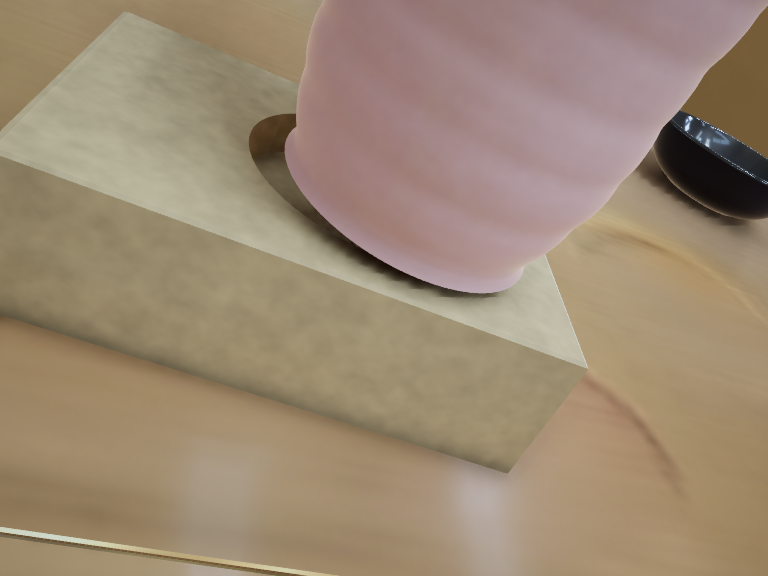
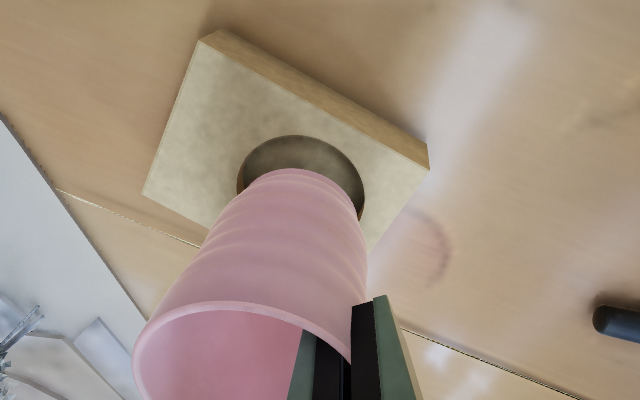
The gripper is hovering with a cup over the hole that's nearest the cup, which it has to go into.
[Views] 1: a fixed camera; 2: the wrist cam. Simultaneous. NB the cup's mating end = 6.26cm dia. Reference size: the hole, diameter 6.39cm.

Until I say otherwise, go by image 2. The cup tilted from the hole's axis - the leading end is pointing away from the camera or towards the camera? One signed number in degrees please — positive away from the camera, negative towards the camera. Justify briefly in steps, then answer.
If it were straight, the cup would be seen about 33° from end-on
It's seen about 36° from end-on
Its rear end leans 36 - 33 = 3° away from the camera, so its leading end points towards the camera
So: -3
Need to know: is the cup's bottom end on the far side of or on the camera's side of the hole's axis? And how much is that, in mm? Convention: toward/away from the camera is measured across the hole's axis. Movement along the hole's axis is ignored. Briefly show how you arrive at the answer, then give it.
Image 2: leading end at (297, 219), hole at (299, 196)
Image 1: leading end at (405, 205), hole at (379, 186)
Let g be the gap along the axis, d the offset away from image 2's camera, and s the offset to the right in image 2
s ≈ 3.4 mm
In image 2 it looks 11.0 mm out along the axis: 0.5 g + 0.86 d - 0.01 s = 11.0
In image 1 it looks -1.2 mm out along the axis: 0.92 g - 0.37 d + 0.14 s = -1.2
Solving: g = 2.7 mm, d = 11.3 mm
So: 11.3 mm to the far side
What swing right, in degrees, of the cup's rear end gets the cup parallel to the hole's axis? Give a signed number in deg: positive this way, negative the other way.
-2
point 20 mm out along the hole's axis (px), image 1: (416, 111)
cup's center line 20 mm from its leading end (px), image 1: (451, 131)
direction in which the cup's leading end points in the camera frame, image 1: [-0.46, 0.72, 0.52]
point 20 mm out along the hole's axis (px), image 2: (291, 216)
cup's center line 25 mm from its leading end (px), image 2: (288, 250)
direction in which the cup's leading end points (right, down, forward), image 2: [0.13, -0.53, 0.84]
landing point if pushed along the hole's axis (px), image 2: (299, 216)
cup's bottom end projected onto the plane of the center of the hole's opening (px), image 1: (400, 215)
